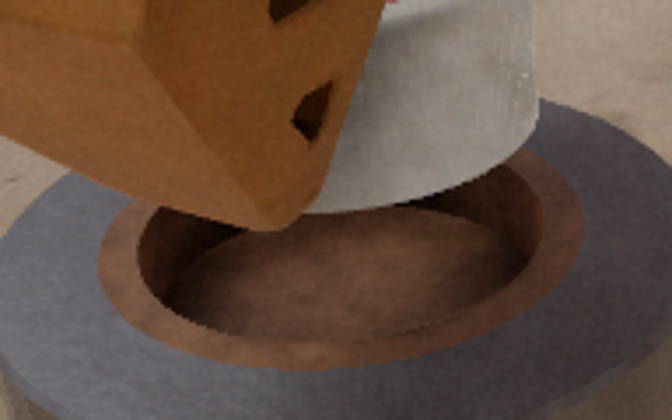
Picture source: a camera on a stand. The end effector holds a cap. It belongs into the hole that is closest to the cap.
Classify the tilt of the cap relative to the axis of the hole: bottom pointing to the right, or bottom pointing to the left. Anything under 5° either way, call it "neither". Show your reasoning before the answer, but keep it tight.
Bottom at [345, 122]
10 mm back along its center line: [331, 1]
If it were straight, that would be at [333, 2]
The difference has a component of 2.3 px to the left
At about 13.24 px/mm, that's 2.3 / 13.24 = 0.2 mm
Its back end leans asin(0.2 / 10) = 1° that way, so its bottom points to the right
Final answer: neither
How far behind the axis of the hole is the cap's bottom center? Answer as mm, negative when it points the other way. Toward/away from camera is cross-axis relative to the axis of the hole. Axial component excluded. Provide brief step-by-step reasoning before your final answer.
Bottom at [345, 122], hole at [339, 225]
Gap along the axis ≈ 9.7 mm
Pushed straight in, it lands at [356, 227]
Its miss has a component of 4.2 px toward the viewer
Scale that way ≈ 5.93 px/mm
Offset = 4.2 / 5.93 = 0.7 mm
Final answer: -0.7
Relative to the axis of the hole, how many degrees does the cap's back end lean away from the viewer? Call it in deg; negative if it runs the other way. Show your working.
If it were straight, the cap would be seen about 65° from end-on
It's seen about 66° from end-on
Its back end leans 66 - 65 = 1° away from the viewer, so its bottom points toward the viewer
Final answer: 1
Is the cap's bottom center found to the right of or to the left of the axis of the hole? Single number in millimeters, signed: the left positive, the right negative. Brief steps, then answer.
Bottom at [345, 122], hole at [339, 225]
Gap along the axis ≈ 9.7 mm
Pushed straight in, it lands at [356, 227]
Its miss has a component of 16.9 px to the right
Scale that way ≈ 11.9 px/mm
Offset = 16.9 / 11.9 = 1.4 mm
Final answer: -1.4
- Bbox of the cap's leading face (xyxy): [156, 51, 538, 213]
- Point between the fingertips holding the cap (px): [338, 96]
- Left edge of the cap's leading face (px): [156, 145]
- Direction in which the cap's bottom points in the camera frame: [0.11, 0.85, 0.51]
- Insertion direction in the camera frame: [0.09, 0.84, 0.53]
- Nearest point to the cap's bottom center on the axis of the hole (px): [327, 120]
